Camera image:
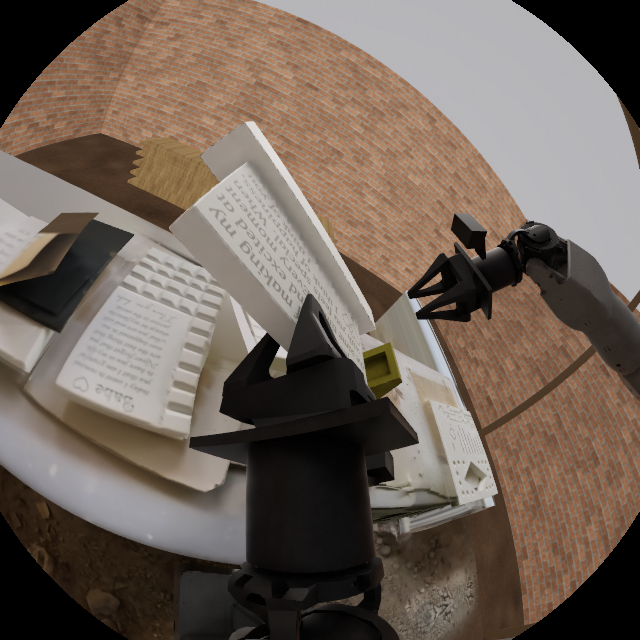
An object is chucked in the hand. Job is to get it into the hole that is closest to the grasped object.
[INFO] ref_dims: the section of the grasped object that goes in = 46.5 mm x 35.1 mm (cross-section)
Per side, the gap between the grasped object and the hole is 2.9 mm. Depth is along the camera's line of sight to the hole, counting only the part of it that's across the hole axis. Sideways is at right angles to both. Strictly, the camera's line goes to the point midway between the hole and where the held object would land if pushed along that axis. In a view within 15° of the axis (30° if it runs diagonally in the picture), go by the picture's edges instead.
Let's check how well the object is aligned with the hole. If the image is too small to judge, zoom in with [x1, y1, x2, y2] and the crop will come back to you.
[240, 210, 450, 420]
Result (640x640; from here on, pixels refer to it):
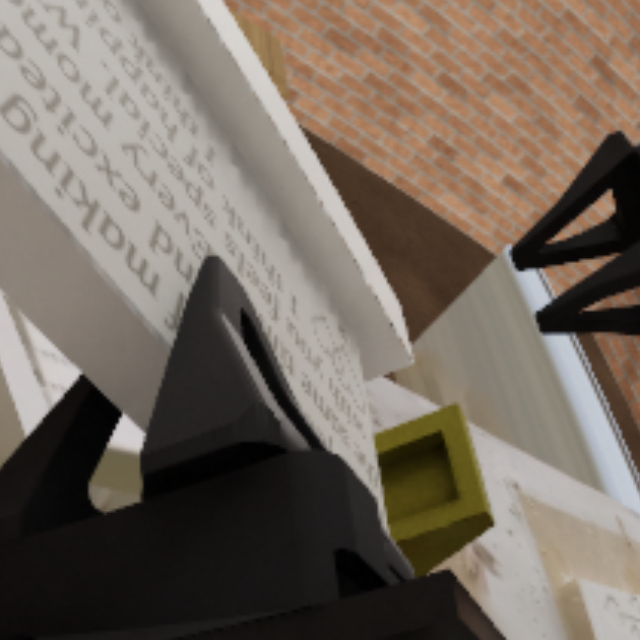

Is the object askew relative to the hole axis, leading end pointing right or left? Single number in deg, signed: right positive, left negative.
-2

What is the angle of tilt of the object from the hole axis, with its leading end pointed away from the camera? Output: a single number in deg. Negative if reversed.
-3

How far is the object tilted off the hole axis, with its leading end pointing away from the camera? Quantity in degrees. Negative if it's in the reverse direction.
-3

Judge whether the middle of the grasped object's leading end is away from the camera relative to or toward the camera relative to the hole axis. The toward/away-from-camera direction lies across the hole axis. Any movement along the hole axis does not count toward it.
away

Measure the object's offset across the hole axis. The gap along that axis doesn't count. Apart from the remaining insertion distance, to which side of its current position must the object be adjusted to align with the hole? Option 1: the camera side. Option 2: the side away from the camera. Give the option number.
1

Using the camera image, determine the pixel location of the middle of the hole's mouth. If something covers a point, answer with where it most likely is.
(401, 481)

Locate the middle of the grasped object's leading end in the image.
(356, 353)

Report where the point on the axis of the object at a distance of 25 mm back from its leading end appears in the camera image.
(332, 316)

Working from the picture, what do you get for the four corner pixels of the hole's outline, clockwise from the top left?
(348, 464), (442, 429), (459, 499), (359, 533)

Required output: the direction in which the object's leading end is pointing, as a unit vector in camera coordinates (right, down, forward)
[0.48, 0.62, 0.62]

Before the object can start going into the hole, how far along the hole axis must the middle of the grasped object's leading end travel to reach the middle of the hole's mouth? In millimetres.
Hard to tell from this far: probably 58 to 98 mm. A closer look would settle it.

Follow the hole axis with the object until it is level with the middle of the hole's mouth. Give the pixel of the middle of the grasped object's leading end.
(422, 445)

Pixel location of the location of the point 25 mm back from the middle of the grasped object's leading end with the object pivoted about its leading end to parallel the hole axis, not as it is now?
(332, 319)
